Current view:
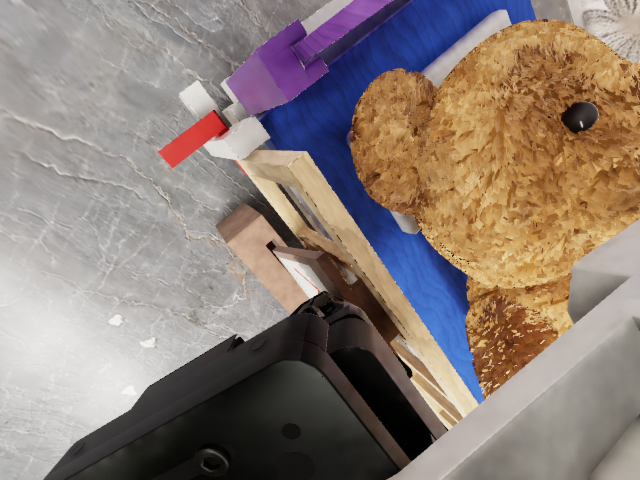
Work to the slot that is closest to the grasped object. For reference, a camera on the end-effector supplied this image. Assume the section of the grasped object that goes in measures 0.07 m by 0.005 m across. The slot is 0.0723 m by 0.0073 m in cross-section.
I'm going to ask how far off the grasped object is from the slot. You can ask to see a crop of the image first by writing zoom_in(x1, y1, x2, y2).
zoom_in(240, 210, 380, 350)
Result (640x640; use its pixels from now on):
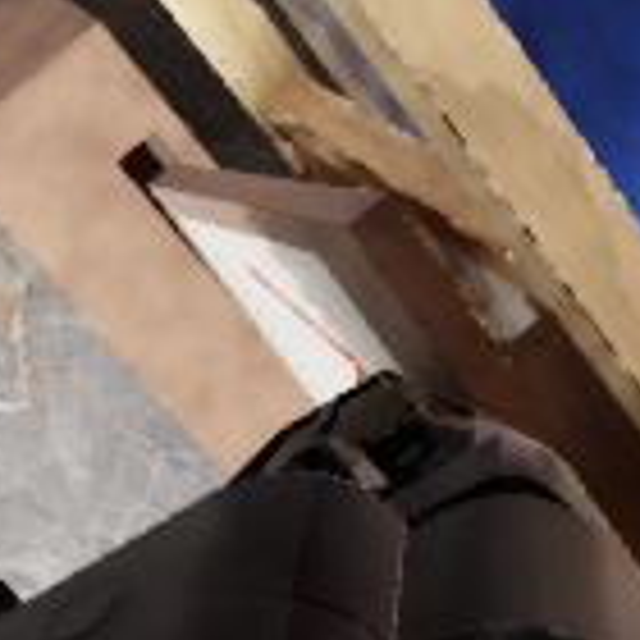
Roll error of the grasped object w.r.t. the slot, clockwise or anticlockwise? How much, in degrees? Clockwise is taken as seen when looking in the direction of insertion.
Clockwise, 4°
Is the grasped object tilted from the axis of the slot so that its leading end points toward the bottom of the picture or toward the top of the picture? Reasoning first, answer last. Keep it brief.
Leading end at [310, 372]
10 mm back along its center line: [332, 383]
If it were straight, that would be at [336, 398]
The difference has a component of 14.8 px toward the top of the picture
At about 7.0 px/mm, that's 14.8 / 7.0 = 2.1 mm
Its back end leans asin(2.1 / 10) = 12° that way, so its leading end points toward the bottom of the picture
So: Down
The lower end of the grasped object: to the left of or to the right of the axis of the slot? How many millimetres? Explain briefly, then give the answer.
Leading end at [310, 372], slot at [280, 319]
Gap along the axis ≈ 21.0 mm
Pushed straight in, it lands at [260, 323]
Its miss has a component of 20.2 px to the left
Scale that way ≈ 6.34 px/mm
Offset = 20.2 / 6.34 = 3.2 mm
So: Left, 3.2 mm
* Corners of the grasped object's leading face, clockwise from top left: [147, 186], [176, 163], [461, 546], [436, 569]
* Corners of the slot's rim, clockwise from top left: [115, 162], [155, 129], [426, 457], [392, 488]
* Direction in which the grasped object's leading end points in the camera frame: [-0.33, -0.02, 0.94]
